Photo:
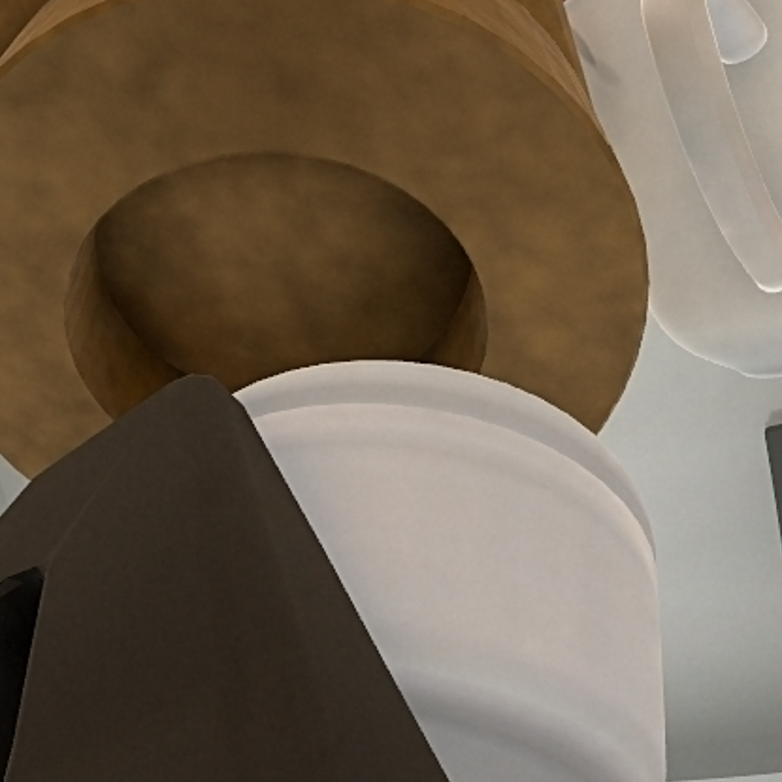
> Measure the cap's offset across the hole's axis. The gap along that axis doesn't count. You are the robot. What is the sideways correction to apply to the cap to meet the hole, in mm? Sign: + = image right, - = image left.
-10 mm

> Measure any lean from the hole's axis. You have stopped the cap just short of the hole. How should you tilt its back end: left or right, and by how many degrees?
Right, 9°

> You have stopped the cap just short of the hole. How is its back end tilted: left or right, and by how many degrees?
Left, 9°

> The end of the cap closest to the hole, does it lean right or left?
It leans right.
